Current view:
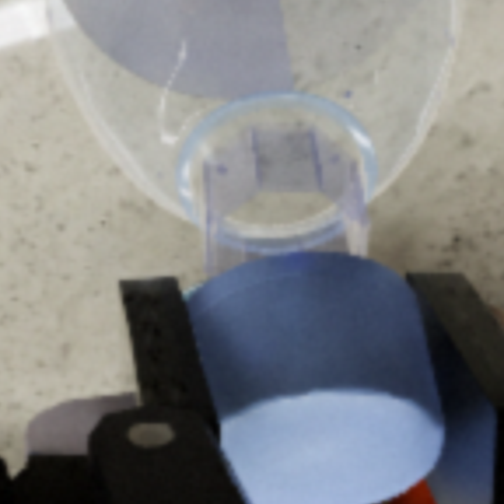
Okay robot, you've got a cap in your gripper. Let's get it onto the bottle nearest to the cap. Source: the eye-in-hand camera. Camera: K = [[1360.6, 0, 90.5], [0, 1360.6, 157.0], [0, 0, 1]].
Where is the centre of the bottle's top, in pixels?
(285, 248)
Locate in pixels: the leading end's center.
(295, 325)
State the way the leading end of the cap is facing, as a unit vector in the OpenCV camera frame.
[-0.03, -0.74, 0.67]
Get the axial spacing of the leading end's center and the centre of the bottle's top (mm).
26.8 mm
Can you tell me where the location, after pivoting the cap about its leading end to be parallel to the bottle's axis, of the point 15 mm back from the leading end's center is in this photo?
(307, 415)
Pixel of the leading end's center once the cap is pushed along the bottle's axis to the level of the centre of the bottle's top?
(277, 192)
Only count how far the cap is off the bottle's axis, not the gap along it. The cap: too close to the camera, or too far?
Too close
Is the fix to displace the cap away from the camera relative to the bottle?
Yes
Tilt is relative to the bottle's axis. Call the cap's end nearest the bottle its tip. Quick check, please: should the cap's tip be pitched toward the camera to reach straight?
No
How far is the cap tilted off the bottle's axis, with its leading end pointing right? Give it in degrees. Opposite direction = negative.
-1
